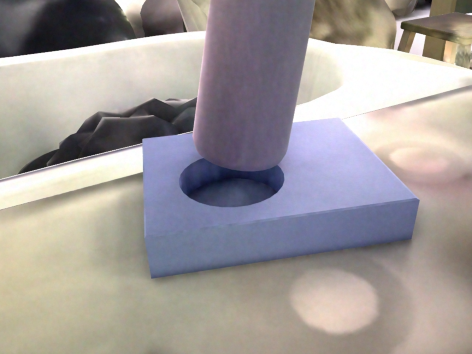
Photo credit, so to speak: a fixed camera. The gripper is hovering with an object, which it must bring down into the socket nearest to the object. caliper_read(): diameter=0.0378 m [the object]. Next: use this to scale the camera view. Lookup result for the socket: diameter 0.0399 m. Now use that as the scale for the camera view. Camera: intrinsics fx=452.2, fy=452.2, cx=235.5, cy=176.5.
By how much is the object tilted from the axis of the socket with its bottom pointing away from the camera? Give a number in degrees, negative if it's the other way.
1
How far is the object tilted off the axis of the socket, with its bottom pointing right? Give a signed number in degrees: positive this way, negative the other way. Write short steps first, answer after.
Bottom at (238, 149)
50 mm back along its center line: (259, 21)
If it were straight, that would be at (234, 20)
The difference has a component of 24.1 px right
At about 2.9 px/mm, that's 24.1 / 2.9 = 8.3 mm
Its tail end leans asin(8.3 / 50) = 10° that way, so its bottom points left
=> -10
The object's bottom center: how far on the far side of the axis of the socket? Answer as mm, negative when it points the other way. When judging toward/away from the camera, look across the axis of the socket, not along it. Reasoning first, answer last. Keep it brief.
Bottom at (238, 149), socket at (231, 177)
Gap along the axis ≈ 4.9 mm
Pushed straight in, it lands at (239, 159)
Its miss has a component of 17.1 px away from the camera
Scale that way ≈ 1.26 px/mm
Offset = 17.1 / 1.26 = 13.6 mm
=> 13.6
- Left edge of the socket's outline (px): (178, 179)
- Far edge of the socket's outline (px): (231, 152)
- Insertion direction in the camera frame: [0.03, 0.86, 0.51]
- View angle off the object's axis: 62°
